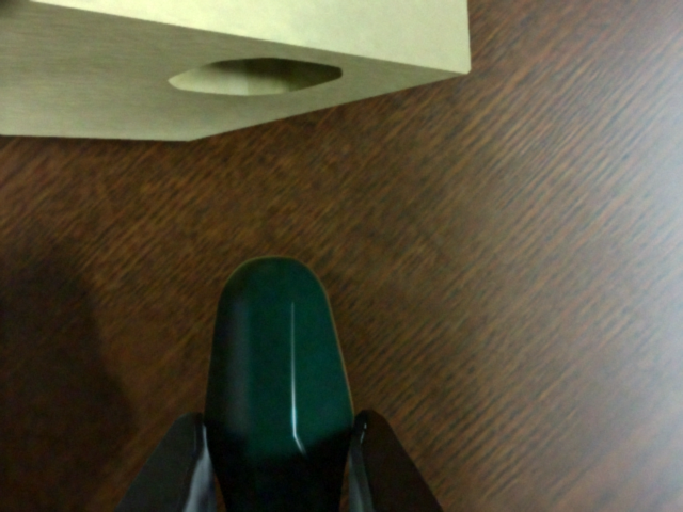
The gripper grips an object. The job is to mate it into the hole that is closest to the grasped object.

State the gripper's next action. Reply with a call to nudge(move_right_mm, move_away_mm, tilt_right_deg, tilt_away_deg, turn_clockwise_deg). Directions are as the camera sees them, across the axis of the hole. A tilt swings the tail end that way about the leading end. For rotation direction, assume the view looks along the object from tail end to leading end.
nudge(-0.1, -4.5, 1, 4, 0)

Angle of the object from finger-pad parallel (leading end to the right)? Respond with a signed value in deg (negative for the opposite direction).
-2.3
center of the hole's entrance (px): (256, 78)
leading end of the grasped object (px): (270, 255)
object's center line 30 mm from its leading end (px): (282, 471)
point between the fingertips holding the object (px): (283, 446)
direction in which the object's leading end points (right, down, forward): [-0.06, -1.00, 0.01]
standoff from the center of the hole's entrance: 0.0234 m
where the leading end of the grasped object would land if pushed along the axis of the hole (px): (258, 85)
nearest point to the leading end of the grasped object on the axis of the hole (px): (270, 257)
